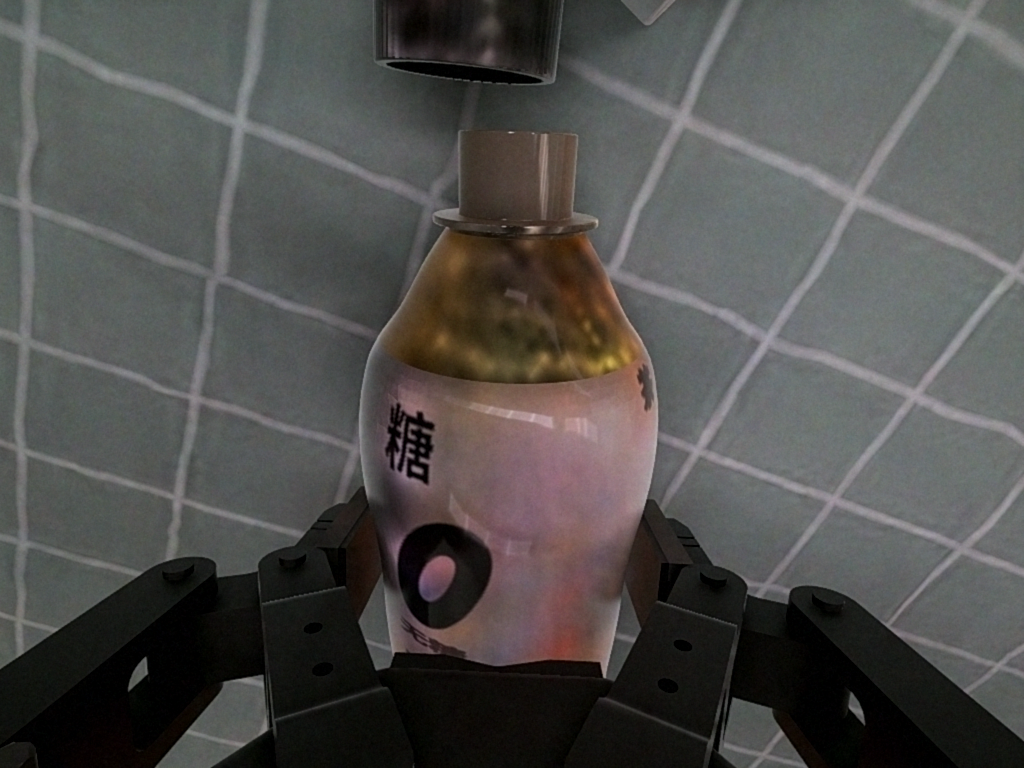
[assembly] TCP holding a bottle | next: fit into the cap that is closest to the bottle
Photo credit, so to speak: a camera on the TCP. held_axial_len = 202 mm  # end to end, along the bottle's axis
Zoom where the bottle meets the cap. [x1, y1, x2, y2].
[260, 0, 730, 470]
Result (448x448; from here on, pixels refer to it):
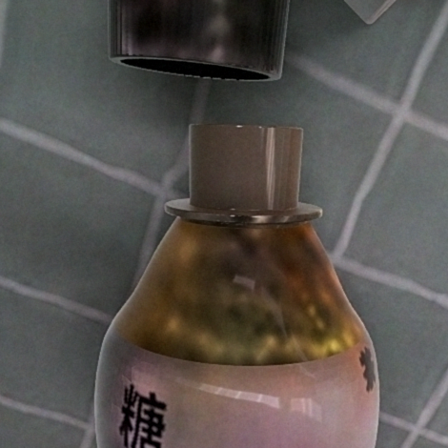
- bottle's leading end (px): (246, 126)
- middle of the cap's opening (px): (196, 69)
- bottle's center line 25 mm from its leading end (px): (242, 255)
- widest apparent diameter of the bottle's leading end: 114 px
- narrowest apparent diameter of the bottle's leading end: 3 px
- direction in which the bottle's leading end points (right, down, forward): [0.03, -0.92, -0.39]
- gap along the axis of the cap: 9 mm
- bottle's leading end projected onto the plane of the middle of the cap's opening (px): (250, 75)
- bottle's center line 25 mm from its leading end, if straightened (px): (235, 254)

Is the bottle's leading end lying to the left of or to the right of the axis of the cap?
right

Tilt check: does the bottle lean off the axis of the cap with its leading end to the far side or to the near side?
far side

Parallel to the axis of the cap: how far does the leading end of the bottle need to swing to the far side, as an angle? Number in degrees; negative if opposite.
-2

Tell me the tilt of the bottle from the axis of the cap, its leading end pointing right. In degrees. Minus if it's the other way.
-3

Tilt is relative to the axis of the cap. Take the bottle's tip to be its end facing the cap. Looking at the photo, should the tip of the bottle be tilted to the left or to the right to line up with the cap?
To the right.
